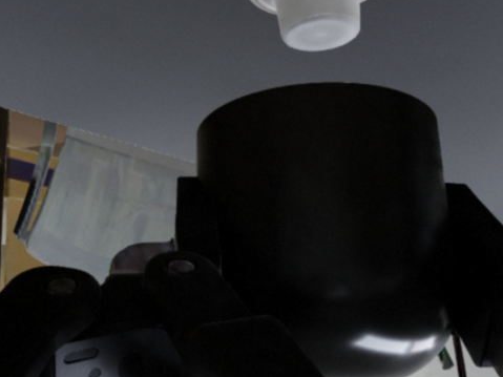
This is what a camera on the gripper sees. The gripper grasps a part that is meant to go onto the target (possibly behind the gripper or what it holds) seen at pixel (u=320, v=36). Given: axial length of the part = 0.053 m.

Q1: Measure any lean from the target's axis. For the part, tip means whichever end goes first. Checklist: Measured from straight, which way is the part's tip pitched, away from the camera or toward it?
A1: The tip is pitched 4° away from the camera.

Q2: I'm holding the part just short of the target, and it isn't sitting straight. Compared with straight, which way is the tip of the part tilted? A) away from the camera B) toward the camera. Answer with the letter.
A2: A

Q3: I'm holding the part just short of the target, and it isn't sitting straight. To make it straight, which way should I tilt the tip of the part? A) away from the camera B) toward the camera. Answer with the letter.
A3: B

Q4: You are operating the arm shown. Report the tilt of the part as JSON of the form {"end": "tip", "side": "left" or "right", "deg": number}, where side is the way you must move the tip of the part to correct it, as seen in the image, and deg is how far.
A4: {"end": "tip", "side": "left", "deg": 2}

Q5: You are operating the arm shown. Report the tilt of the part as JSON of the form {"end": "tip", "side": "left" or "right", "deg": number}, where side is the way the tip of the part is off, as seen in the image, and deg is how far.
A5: {"end": "tip", "side": "right", "deg": 2}

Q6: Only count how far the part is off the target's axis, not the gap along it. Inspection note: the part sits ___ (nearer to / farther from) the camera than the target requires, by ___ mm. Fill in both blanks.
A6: Farther from, 4 mm

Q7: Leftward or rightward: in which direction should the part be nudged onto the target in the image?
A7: Rightward

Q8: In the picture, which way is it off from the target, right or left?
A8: left

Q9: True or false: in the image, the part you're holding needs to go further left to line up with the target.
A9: False
